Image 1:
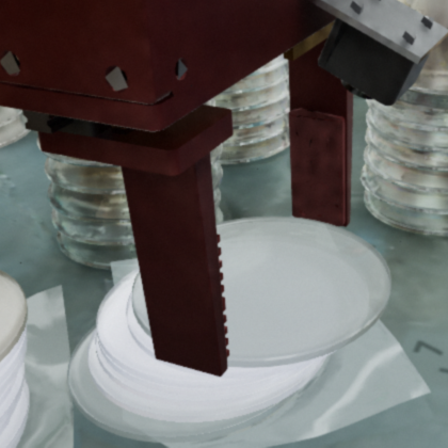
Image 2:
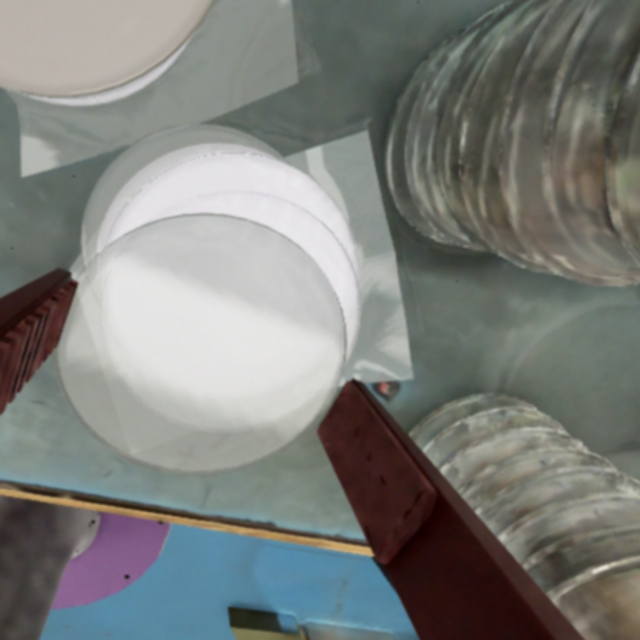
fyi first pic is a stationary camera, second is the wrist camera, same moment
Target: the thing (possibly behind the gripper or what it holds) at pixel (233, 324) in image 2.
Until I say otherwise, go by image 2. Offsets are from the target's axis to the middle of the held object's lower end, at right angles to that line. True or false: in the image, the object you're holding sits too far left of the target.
True

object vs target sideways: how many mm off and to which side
11 mm, left

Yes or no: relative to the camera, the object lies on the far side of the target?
Yes
